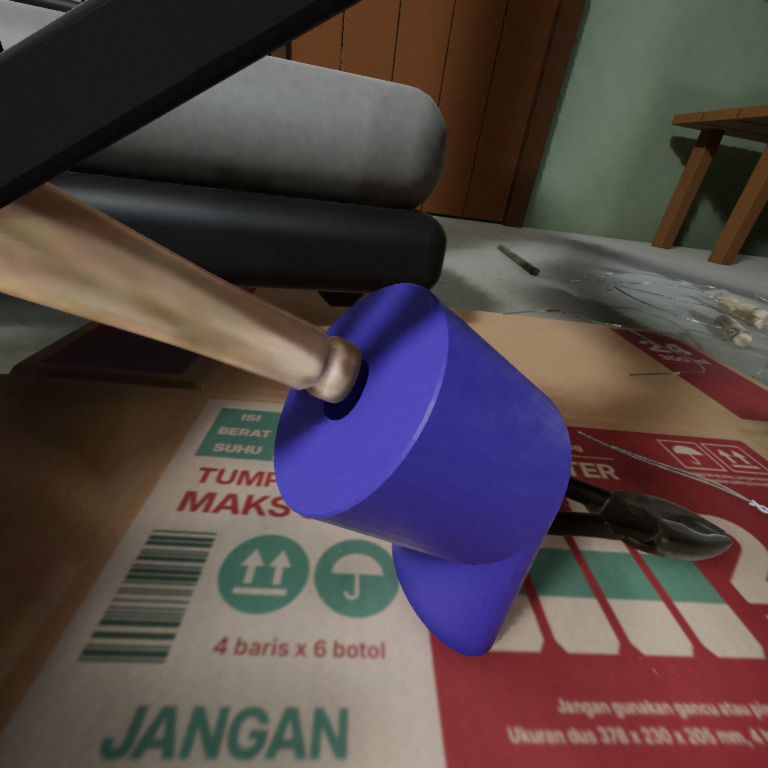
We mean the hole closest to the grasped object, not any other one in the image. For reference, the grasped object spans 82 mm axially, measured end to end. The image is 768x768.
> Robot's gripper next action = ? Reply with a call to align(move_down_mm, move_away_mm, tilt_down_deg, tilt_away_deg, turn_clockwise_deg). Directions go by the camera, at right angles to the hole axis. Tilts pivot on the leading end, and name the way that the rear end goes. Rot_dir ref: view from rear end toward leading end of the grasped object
align(2.8, 0.5, -6, 5, 0)
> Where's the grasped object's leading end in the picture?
[342, 373]
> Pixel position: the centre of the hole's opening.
[345, 388]
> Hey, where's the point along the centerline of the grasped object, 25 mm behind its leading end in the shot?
[242, 330]
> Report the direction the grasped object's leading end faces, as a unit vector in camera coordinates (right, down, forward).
[0.71, 0.31, 0.63]
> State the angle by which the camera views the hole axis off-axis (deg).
60
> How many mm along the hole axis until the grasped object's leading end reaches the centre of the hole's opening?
3.0 mm
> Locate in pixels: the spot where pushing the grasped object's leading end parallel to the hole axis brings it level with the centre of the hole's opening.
[352, 379]
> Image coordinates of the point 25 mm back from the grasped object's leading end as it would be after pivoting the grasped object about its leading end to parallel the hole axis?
[246, 316]
